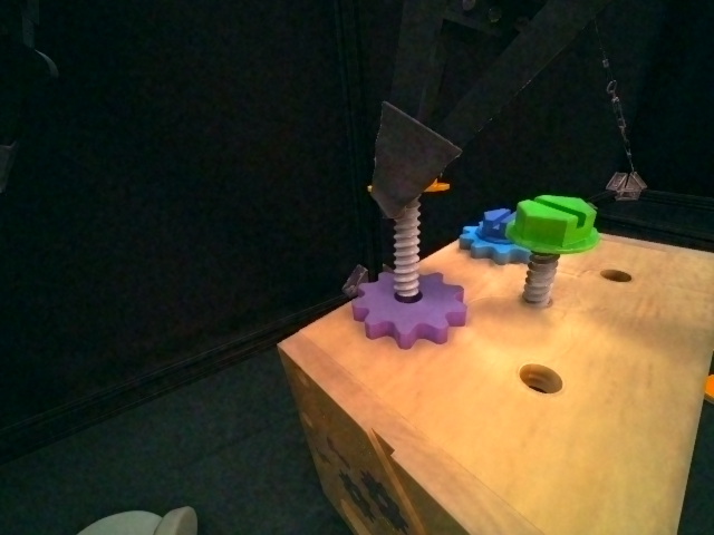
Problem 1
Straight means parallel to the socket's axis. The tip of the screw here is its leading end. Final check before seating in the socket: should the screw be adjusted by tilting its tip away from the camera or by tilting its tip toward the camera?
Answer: It should be adjusted by tilting its tip 10.6° away from the camera.
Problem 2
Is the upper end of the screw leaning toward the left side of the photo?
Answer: No
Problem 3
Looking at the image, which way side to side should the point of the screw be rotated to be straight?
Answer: Right
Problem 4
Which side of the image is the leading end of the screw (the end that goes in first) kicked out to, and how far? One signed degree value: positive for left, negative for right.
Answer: 2.1°
